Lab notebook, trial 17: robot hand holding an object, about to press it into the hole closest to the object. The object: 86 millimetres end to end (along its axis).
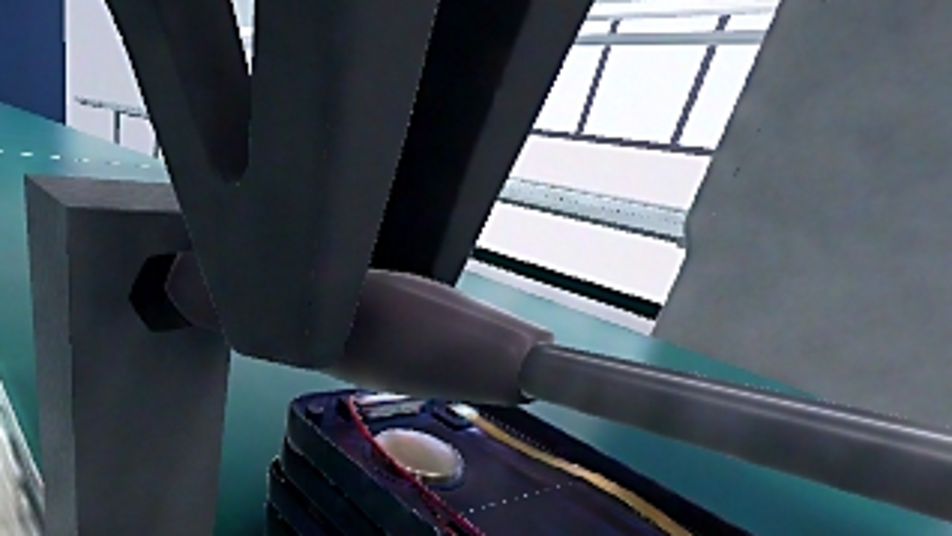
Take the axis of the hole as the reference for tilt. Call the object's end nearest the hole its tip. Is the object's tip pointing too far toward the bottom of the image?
Yes
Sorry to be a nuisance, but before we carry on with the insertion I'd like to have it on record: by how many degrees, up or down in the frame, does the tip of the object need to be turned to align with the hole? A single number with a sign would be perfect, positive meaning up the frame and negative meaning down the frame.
+10°
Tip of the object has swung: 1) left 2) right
1
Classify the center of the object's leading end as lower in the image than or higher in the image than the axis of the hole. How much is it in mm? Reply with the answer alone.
1 mm higher
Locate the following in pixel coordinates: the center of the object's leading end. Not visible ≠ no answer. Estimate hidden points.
(193, 282)
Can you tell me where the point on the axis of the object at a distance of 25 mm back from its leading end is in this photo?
(295, 308)
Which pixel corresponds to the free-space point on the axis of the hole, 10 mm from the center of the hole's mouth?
(200, 317)
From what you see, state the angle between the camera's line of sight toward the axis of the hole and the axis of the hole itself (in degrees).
27
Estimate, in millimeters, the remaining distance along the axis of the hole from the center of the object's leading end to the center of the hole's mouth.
1 mm
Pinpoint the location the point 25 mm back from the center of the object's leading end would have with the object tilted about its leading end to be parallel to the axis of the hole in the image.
(289, 350)
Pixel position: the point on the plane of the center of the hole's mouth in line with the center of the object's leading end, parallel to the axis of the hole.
(189, 280)
